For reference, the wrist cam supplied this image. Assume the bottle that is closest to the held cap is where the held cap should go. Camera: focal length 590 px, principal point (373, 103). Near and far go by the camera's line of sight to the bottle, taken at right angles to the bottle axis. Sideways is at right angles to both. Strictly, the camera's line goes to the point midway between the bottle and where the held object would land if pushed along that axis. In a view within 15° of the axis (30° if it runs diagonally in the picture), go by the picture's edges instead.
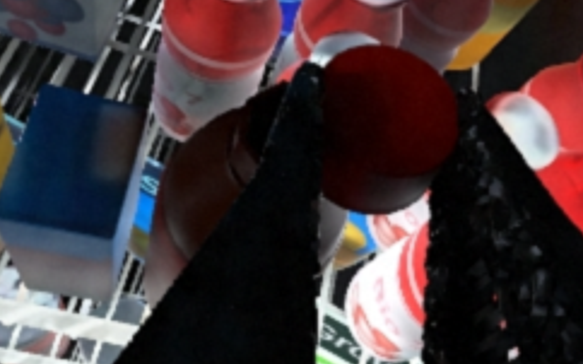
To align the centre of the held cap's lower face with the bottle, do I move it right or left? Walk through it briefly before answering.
Lower end at (367, 144), bottle at (297, 130)
Gap along the axis ≈ 4.5 mm
Pushed straight on, it lands at (360, 153)
Its miss has a component of 64.0 px right
Scale that way ≈ 4.77 px/mm
Offset = 64.0 / 4.77 = 13.4 mm
Answer: left

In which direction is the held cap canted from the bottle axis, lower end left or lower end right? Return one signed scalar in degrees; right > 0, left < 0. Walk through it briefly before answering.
Lower end at (367, 144)
10 mm back along its center line: (381, 120)
If it were straight, that would be at (385, 122)
The difference has a component of 4.6 px left
At about 5.19 px/mm, that's 4.6 / 5.19 = 0.9 mm
Its top leans asin(0.9 / 10) = 5° that way, so its lower end points right
Answer: 5

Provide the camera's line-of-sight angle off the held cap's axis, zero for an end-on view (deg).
32°

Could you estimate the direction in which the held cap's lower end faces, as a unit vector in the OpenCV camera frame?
[-0.28, 0.51, 0.81]

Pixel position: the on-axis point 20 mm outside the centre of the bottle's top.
(325, 82)
